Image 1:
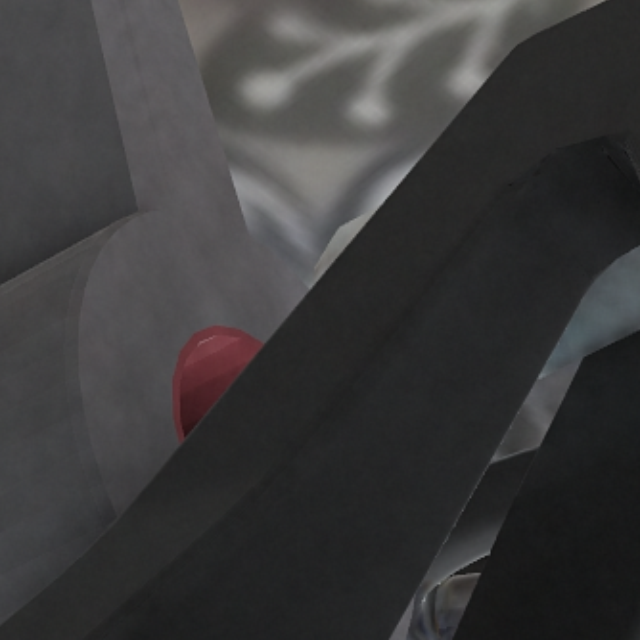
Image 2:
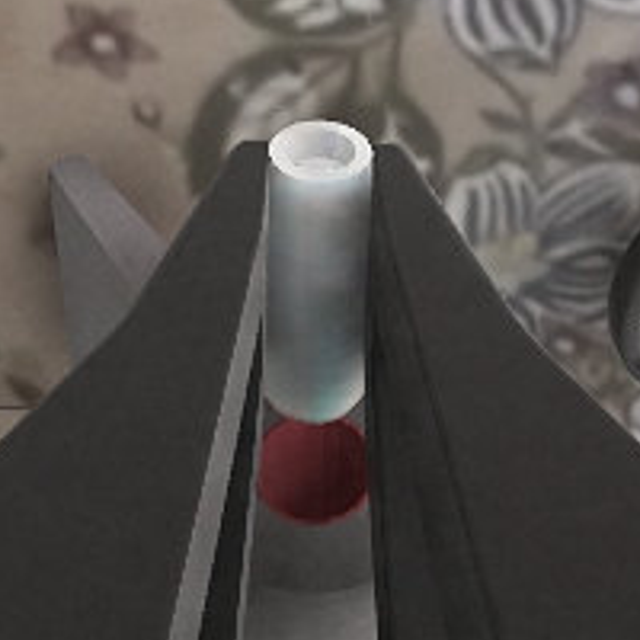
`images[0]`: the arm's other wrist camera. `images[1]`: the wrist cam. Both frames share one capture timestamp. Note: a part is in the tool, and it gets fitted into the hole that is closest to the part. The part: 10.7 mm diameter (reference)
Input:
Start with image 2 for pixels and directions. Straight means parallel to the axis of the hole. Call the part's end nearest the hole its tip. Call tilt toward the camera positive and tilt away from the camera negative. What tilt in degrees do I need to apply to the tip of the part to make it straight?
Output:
-2.9°
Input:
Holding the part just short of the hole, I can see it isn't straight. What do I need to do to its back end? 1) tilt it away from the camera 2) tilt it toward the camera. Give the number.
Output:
2
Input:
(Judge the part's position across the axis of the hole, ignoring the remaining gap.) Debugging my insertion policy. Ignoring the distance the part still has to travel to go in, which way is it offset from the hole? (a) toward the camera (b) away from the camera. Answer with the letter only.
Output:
b
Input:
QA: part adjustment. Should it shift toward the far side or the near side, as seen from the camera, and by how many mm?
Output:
Near side, 4 mm
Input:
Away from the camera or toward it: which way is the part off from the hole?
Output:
away
